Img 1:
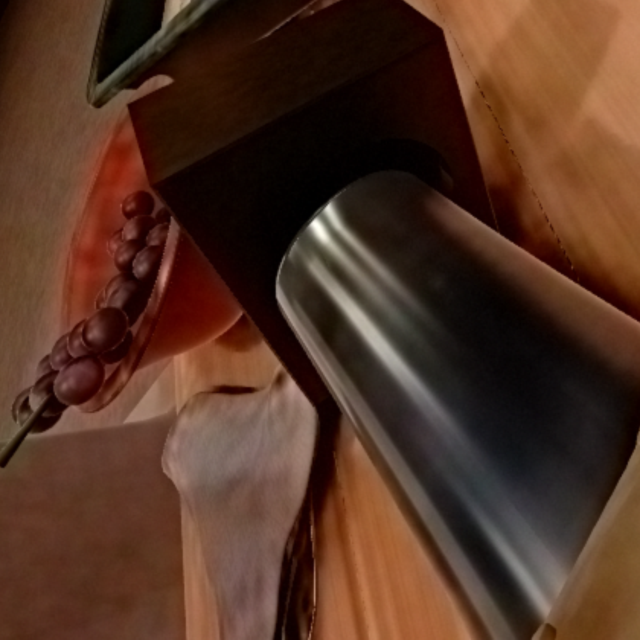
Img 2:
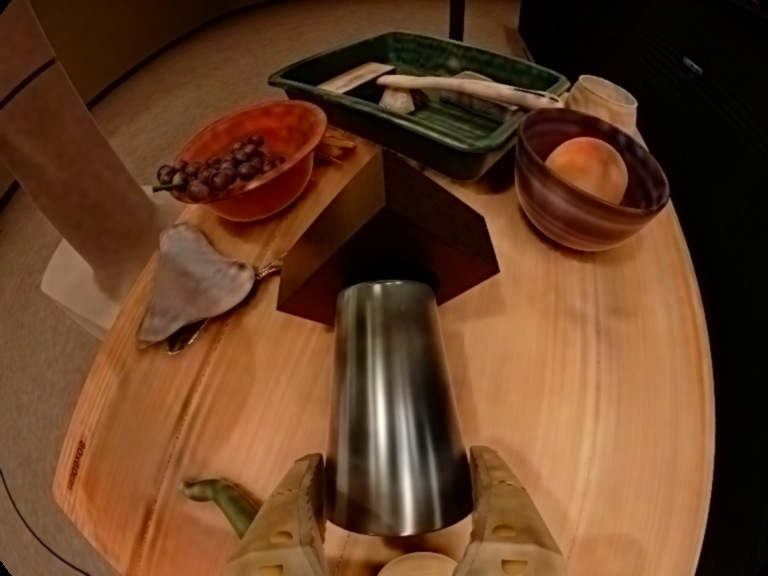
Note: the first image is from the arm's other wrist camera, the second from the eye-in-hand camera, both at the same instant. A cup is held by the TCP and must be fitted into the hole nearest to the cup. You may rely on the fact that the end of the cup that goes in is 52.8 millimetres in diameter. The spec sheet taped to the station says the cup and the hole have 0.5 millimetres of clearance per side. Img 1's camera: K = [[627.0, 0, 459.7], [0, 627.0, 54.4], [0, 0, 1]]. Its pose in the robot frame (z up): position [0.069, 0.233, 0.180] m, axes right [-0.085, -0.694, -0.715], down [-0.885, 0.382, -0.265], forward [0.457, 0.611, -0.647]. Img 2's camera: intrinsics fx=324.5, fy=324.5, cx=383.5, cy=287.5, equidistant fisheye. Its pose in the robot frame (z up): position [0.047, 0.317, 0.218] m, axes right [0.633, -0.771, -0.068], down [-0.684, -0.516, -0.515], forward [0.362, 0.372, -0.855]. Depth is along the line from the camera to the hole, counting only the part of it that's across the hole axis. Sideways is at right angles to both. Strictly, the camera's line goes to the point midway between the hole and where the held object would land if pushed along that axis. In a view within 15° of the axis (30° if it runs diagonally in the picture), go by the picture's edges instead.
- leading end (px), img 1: (351, 240)
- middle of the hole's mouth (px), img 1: (374, 220)
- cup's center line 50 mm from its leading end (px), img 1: (483, 379)
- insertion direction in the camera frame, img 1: [-0.53, -0.40, 0.75]
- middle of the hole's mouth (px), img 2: (390, 289)
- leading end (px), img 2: (385, 292)
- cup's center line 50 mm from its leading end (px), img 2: (391, 393)
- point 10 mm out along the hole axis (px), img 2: (391, 306)
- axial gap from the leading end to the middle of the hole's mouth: 7.1 mm
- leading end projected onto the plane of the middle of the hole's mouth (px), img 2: (384, 280)
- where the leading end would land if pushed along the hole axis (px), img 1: (340, 224)
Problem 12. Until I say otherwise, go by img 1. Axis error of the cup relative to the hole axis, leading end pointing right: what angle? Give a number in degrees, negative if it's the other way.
-9
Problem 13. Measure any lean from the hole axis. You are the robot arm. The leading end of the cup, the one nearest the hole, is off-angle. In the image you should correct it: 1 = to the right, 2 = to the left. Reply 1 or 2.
1
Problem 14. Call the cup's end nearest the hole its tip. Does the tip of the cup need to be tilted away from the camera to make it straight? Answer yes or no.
yes
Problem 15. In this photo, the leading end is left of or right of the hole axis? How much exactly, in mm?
left, 8.1 mm
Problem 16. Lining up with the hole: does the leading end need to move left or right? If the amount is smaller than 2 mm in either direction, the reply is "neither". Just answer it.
right
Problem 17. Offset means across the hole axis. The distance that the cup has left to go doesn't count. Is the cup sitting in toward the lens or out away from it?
in
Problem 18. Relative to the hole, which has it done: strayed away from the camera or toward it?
toward
